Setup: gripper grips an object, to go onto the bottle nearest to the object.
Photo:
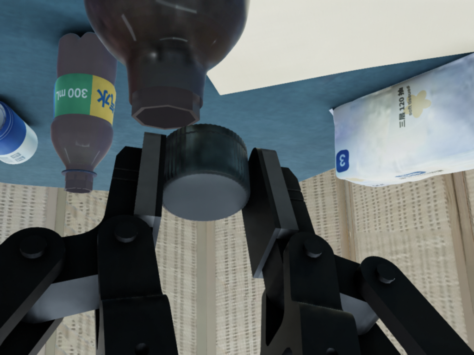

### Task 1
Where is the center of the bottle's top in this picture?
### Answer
[165, 118]

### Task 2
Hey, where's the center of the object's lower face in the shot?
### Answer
[203, 153]

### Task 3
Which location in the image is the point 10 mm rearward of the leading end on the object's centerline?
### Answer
[204, 176]

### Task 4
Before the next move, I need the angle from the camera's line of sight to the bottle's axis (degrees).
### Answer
68.4

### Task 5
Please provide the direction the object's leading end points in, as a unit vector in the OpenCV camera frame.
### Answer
[-0.06, -0.79, 0.61]

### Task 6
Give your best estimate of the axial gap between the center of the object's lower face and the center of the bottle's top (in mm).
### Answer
15.6

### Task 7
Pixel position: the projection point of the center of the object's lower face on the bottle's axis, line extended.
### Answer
[164, 159]

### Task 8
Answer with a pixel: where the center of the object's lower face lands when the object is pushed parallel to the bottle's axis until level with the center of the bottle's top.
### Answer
[203, 111]

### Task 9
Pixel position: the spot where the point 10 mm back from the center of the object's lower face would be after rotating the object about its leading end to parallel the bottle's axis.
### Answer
[203, 182]

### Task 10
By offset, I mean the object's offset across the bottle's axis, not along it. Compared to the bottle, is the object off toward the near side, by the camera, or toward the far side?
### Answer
Toward the near side, 7.6 mm.

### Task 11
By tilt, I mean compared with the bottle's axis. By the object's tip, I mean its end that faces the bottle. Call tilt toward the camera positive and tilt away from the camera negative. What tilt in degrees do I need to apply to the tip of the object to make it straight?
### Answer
+23.5°

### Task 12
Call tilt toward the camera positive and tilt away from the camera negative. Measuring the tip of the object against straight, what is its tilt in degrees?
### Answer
-23.5°
